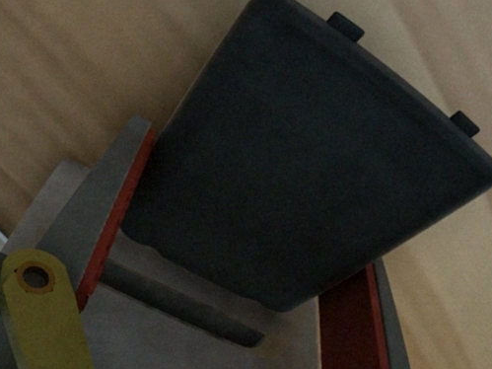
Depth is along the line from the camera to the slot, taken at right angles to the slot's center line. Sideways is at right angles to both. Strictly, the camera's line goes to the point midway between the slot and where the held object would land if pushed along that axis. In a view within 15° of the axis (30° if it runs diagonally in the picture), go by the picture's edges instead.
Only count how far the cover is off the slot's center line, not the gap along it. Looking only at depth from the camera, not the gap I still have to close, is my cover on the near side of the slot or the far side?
It's on the far side.
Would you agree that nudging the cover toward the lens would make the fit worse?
No
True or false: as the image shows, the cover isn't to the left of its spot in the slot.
True
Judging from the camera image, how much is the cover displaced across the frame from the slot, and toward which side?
3.7 mm toward the right
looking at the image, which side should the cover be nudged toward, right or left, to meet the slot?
left
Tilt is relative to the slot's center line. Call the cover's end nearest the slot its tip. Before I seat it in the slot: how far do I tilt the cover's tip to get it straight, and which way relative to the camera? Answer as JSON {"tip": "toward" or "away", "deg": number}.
{"tip": "toward", "deg": 14}
